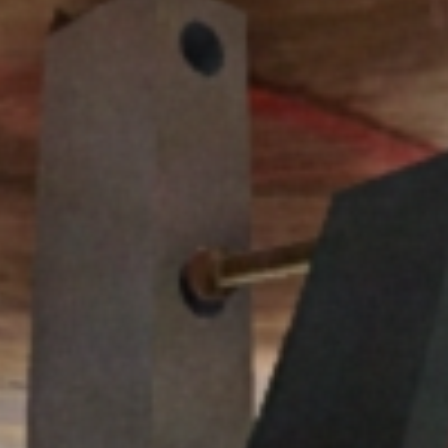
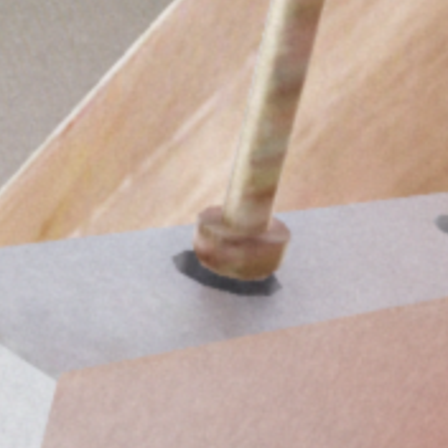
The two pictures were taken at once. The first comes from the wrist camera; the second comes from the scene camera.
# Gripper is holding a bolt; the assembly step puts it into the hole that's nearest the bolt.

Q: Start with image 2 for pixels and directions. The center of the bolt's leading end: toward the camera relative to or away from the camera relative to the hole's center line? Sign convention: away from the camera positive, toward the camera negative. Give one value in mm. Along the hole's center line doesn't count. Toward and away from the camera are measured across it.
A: 1.8
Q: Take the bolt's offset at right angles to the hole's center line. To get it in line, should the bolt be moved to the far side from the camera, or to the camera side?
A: To the camera side, 1.8 mm.
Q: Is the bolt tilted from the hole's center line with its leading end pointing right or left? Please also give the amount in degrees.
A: right, 2 degrees
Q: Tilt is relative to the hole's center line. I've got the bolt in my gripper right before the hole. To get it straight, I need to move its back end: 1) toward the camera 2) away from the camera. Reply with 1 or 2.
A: 2
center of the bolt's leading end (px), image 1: (202, 275)
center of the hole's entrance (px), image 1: (203, 286)
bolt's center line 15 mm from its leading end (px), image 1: (268, 262)
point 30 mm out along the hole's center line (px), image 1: (344, 244)
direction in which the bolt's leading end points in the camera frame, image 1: [-0.66, 0.29, 0.70]
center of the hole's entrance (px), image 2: (226, 272)
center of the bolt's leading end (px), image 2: (235, 263)
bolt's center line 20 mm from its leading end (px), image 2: (285, 57)
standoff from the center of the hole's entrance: 0.4 mm
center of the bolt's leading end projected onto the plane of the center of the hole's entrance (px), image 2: (233, 267)
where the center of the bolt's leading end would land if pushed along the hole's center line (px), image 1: (200, 275)
